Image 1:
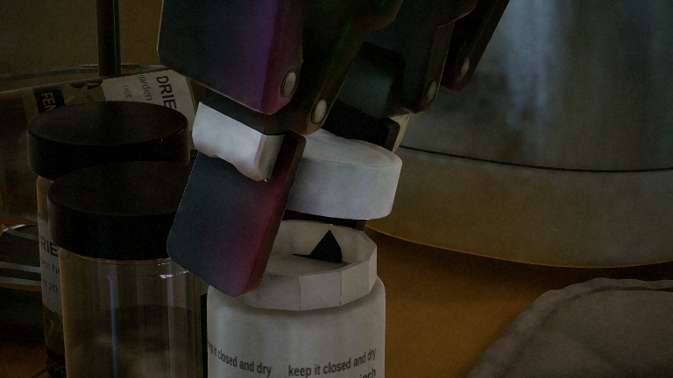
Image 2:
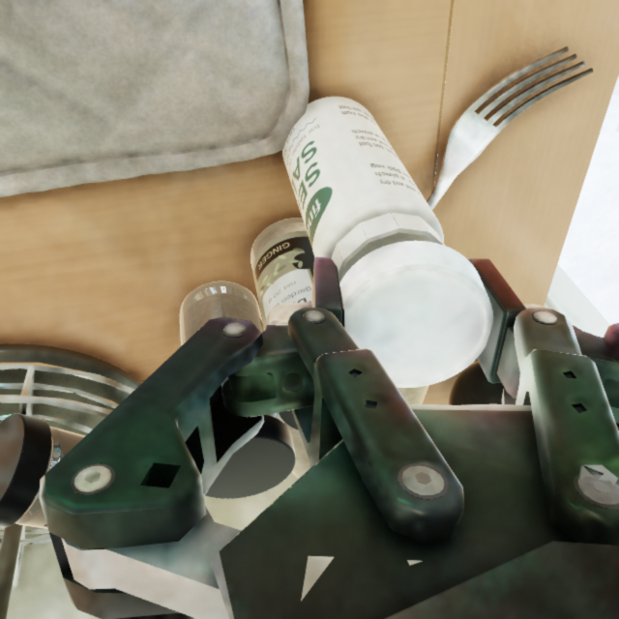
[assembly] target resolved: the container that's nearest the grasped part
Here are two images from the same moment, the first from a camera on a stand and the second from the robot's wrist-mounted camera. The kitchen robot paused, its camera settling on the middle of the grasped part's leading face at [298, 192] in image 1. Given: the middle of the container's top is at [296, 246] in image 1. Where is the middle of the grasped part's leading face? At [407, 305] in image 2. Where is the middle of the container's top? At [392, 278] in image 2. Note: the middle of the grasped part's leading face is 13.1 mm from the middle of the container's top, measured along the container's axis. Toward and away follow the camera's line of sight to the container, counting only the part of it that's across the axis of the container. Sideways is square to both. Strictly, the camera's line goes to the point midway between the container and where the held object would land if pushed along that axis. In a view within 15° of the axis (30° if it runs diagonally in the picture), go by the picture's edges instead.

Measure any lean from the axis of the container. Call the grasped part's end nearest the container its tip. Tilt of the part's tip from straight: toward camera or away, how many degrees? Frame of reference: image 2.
Away, 12°
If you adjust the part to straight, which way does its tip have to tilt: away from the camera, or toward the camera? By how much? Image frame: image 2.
Toward the camera, 12 degrees
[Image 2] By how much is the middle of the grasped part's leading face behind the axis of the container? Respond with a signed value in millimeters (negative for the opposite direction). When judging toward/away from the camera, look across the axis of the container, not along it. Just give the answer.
-1
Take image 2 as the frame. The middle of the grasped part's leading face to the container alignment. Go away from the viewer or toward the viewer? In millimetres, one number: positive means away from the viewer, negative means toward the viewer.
1
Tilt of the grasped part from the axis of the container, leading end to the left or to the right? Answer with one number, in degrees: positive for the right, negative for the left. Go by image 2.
7
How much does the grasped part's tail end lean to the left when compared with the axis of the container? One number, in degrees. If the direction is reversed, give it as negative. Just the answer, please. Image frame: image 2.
7
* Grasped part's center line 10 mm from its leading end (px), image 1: [308, 148]
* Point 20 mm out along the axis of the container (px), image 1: [295, 162]
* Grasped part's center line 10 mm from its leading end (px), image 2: [413, 326]
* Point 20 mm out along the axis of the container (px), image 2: [415, 324]
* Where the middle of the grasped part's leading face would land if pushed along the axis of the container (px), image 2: [393, 276]
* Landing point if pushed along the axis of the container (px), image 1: [299, 247]
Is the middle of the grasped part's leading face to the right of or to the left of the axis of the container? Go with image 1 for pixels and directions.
Right
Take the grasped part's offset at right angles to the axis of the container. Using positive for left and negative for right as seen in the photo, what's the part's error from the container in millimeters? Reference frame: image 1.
-1 mm
